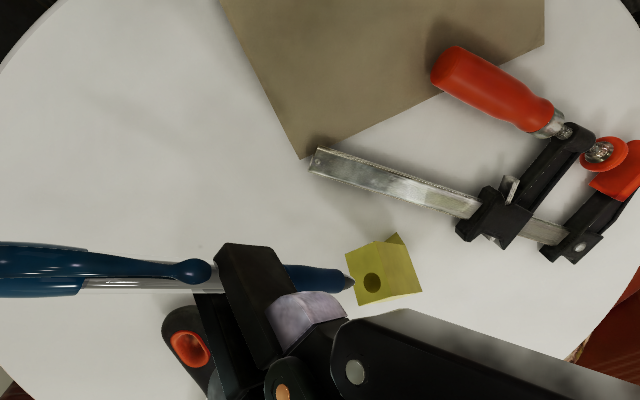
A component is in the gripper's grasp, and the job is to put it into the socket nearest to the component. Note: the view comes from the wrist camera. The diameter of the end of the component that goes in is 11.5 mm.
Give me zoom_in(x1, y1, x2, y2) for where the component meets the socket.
zoom_in(300, 220, 430, 350)
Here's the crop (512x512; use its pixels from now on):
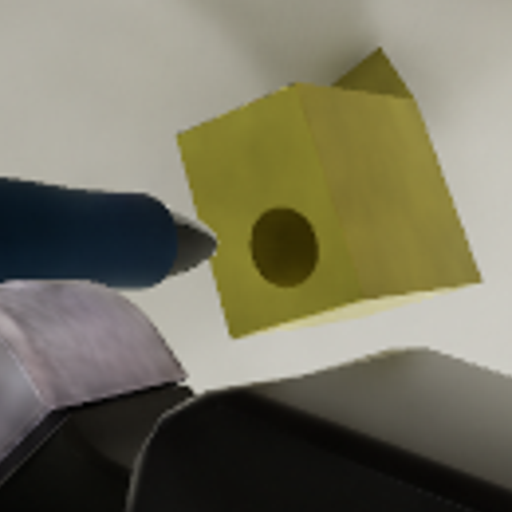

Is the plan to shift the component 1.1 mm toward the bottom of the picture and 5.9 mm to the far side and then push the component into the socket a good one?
No. Tilt the component's rear end 3° toward the bottom of the picture and 3° to the far side, pivoting on its leading end. Then make that move, and guide it straight in.
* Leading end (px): (206, 243)
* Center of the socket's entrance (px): (283, 247)
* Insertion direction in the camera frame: [0.65, 0.18, 0.74]
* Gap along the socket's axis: 29.8 mm
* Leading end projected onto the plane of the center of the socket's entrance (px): (316, 237)
